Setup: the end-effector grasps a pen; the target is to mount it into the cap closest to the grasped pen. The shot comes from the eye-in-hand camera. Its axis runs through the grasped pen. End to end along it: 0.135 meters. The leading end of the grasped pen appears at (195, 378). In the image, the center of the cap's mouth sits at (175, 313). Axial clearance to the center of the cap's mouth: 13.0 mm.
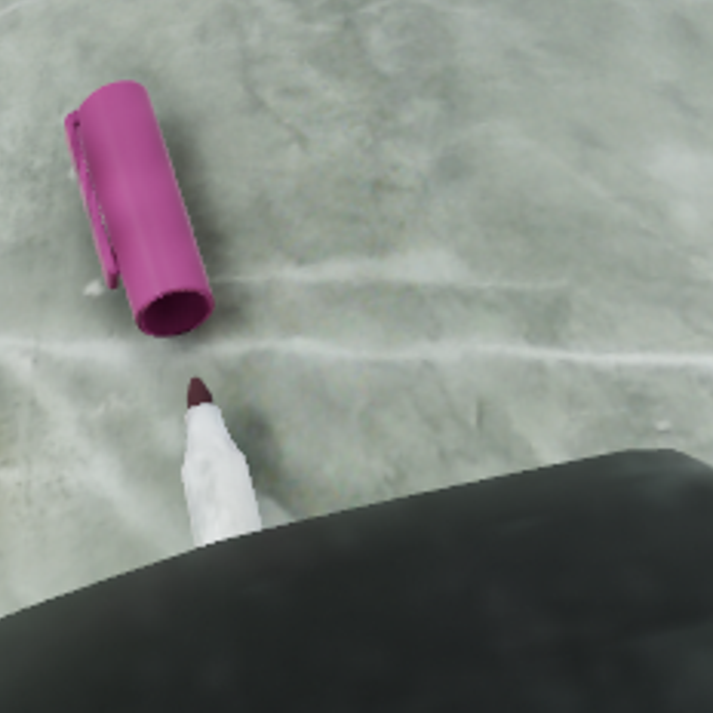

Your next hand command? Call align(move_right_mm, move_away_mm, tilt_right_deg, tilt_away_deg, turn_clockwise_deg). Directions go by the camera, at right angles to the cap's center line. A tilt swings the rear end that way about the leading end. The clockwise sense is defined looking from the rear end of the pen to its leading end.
align(0.1, 3.2, 4, 3, 0)
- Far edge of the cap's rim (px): (181, 332)
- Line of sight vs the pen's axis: 54 deg
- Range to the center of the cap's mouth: 18.2 cm
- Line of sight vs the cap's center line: 54 deg
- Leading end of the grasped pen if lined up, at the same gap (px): (199, 390)
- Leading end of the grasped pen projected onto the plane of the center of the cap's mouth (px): (170, 300)
